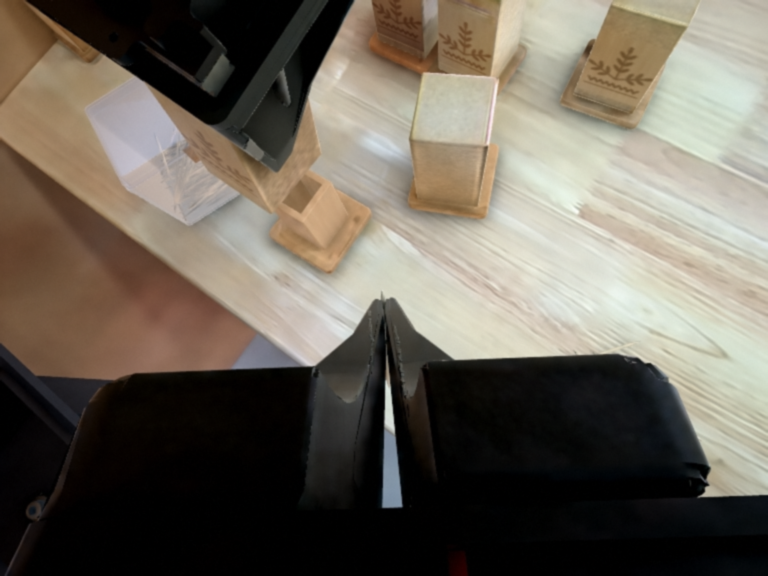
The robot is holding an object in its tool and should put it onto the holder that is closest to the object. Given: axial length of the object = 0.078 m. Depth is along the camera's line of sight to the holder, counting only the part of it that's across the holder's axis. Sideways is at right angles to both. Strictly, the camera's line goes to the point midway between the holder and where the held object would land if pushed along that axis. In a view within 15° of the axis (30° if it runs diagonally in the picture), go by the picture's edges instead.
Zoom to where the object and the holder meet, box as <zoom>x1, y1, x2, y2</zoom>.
<zoom>200, 100, 380, 280</zoom>
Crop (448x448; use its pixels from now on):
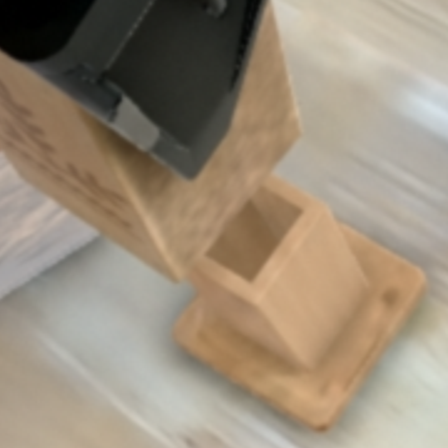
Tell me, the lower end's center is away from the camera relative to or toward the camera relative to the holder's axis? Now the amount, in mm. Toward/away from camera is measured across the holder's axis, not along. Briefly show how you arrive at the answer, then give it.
Lower end at [162, 154], holder at [240, 224]
Gap along the axis ≈ 41.2 mm
Pushed straight on, it lands at [226, 239]
Its miss has a component of 3.9 px toward the camera
Scale that way ≈ 3.67 px/mm
Offset = 3.9 / 3.67 = 1.1 mm
=> Toward, 1.1 mm
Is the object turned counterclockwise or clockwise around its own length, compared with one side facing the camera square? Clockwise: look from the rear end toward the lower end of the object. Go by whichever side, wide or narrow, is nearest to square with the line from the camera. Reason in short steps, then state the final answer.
Across its lower end, its midline runs from [96, 231] to [225, 80]
Square to the camera, that would run from [65, 195] to [257, 115]
So it's rolled about 29° counterclockwise
=> Counterclockwise
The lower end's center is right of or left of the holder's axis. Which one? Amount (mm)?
Left, 4.9 mm
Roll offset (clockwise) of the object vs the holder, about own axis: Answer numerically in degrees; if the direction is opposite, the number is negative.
+1
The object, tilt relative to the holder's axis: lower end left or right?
Left
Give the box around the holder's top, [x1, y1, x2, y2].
[152, 144, 329, 308]
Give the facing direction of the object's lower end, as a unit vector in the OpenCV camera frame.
[-0.01, 0.25, 0.97]
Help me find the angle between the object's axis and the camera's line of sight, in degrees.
32°
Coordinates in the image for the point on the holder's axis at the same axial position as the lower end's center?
[179, 137]
